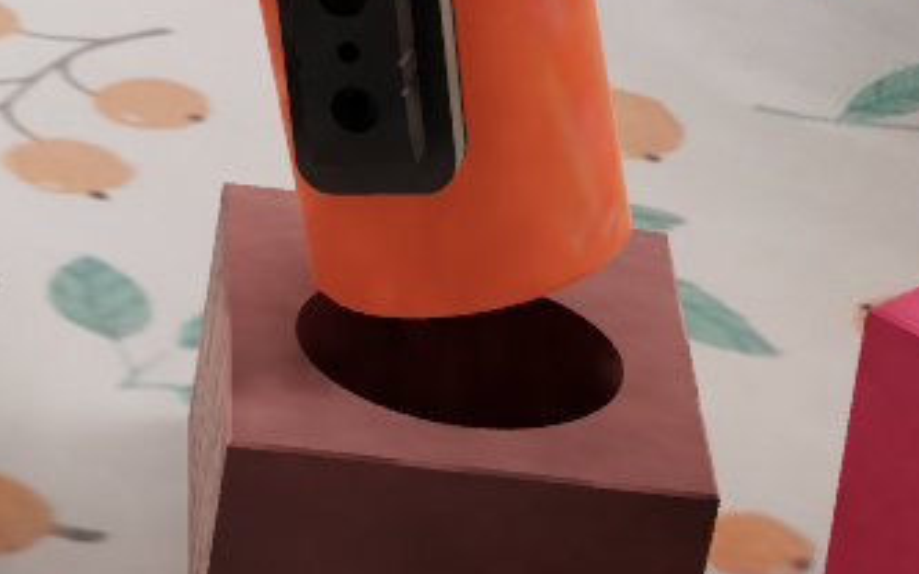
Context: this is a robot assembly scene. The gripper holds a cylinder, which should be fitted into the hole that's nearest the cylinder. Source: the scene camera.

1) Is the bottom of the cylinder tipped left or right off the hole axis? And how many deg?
right, 18.8 degrees
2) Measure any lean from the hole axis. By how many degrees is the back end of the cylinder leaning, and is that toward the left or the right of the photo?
18.8°, toward the left.
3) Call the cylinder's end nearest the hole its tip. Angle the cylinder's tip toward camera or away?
away
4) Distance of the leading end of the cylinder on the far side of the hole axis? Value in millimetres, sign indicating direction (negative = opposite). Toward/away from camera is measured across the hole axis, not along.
10.6
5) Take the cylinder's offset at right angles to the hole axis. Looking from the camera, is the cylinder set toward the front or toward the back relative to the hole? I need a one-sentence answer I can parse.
It is set toward the back.
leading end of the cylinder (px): (473, 255)
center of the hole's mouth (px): (459, 347)
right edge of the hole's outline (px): (623, 376)
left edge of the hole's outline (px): (296, 318)
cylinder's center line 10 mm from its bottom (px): (461, 189)
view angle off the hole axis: 62.3 degrees
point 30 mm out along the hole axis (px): (494, 154)
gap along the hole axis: 9.1 mm
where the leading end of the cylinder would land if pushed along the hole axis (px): (462, 312)
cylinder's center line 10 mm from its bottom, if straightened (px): (484, 191)
